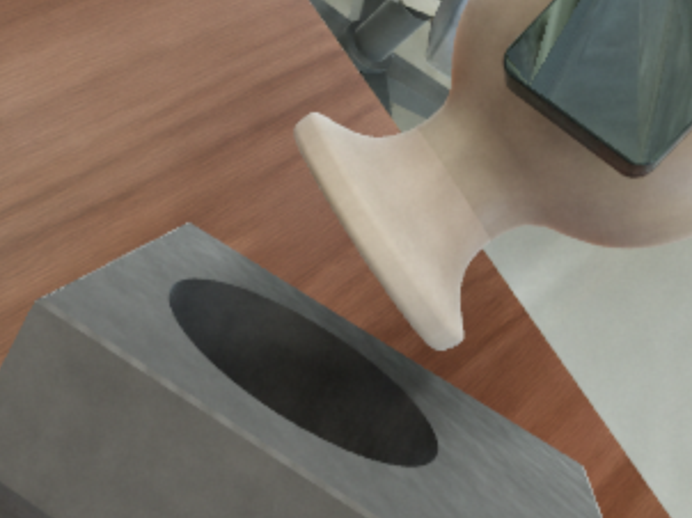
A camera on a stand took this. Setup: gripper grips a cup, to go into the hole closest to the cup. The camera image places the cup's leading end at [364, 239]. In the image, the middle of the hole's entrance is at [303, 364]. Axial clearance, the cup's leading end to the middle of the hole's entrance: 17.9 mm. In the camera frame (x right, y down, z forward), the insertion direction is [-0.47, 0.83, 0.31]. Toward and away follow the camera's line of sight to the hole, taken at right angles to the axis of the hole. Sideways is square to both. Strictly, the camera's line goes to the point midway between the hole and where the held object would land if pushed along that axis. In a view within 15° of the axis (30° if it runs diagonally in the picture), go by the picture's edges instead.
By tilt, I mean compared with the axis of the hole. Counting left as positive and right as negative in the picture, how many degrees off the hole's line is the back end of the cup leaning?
-26°

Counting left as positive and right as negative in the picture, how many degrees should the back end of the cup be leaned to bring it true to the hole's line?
26°

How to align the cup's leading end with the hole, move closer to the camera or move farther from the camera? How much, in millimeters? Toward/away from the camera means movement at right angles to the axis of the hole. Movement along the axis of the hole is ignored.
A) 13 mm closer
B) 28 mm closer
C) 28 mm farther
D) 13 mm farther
A

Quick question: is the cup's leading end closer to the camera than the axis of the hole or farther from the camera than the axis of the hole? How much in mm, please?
13 mm farther
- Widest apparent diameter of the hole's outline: 313 px
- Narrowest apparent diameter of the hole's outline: 97 px
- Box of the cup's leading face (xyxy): [289, 128, 438, 354]
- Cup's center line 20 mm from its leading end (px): [481, 166]
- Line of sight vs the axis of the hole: 72 deg
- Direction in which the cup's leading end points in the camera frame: [-0.80, 0.53, 0.28]
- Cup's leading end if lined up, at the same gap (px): [369, 261]
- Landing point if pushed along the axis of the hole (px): [304, 333]
